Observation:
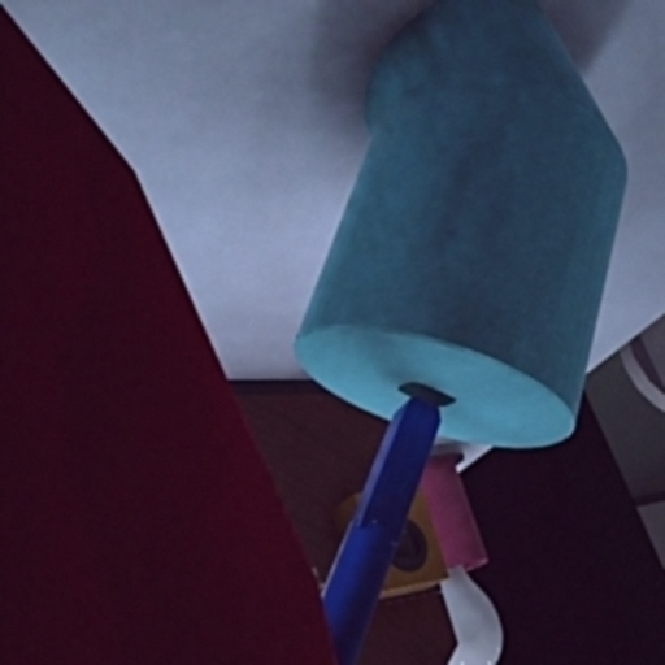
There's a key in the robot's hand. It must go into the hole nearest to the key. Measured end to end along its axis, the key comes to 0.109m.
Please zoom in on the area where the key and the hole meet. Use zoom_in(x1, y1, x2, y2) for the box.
zoom_in(300, 310, 550, 560)
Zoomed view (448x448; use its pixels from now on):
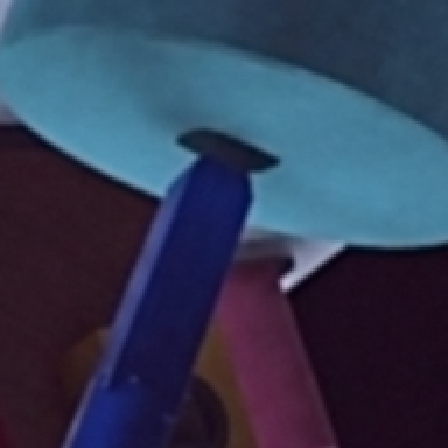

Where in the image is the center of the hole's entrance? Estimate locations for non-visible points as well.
[227, 151]

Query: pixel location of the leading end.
[218, 171]

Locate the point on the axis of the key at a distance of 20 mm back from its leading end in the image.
[160, 325]

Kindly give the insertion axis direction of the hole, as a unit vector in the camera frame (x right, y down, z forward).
[0.32, -0.88, 0.34]

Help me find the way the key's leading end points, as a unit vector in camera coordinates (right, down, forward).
[0.37, -0.78, 0.51]

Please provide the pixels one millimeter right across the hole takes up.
8.6

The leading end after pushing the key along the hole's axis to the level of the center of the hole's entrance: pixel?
[225, 146]

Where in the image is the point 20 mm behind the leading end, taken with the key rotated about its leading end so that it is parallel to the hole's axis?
[167, 338]

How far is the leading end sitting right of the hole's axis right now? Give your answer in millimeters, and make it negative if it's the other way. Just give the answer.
-0.4

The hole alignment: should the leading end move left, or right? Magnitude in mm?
0.4 mm right

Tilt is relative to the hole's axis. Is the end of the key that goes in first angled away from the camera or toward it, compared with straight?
away

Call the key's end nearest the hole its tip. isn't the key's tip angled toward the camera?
no

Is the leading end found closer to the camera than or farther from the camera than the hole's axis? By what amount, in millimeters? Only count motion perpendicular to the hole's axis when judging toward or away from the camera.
1.8 mm closer

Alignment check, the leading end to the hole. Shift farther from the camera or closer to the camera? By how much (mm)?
1.8 mm farther

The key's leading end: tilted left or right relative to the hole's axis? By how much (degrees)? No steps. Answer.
3 degrees right

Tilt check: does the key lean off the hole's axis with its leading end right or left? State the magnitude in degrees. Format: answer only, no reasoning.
3 degrees right
